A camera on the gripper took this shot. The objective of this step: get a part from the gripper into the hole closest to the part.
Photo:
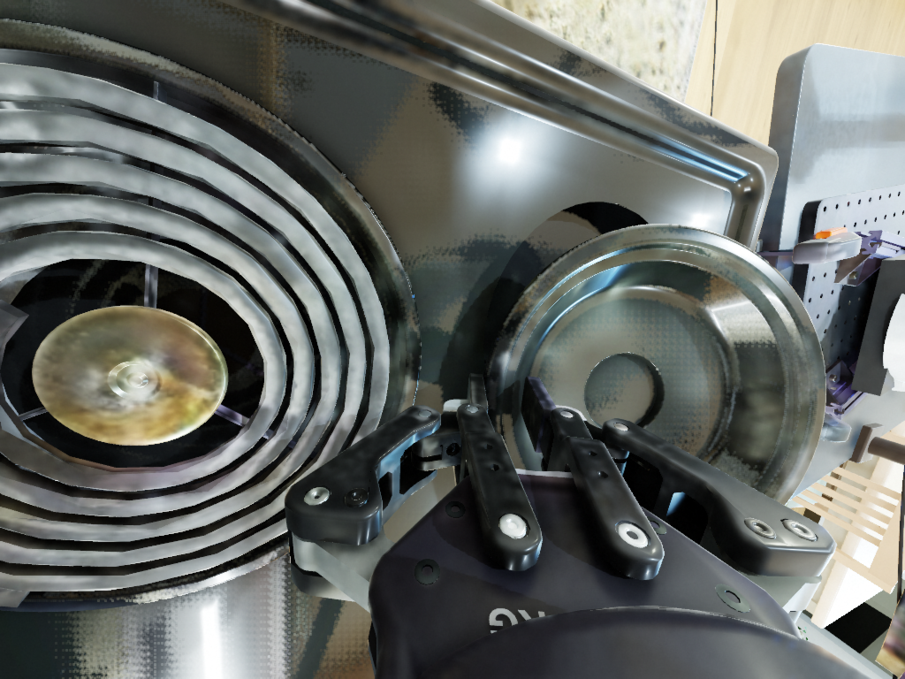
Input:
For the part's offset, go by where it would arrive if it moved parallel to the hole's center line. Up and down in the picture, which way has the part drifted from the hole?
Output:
Down
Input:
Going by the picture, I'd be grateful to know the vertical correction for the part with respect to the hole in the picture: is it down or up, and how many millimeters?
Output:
Up, 31.0 mm
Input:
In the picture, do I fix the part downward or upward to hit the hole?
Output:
Fix it upward in the picture.
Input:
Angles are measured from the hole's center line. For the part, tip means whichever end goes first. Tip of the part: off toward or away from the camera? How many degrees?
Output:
Away, 22°
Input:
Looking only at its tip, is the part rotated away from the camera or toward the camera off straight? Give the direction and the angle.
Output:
Away from the camera, 22°
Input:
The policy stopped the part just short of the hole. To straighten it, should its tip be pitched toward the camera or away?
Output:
Its tip should be pitched toward the camera.
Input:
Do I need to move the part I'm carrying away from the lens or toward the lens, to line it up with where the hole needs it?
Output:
I need to move it toward the lens.
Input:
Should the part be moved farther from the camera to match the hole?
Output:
No
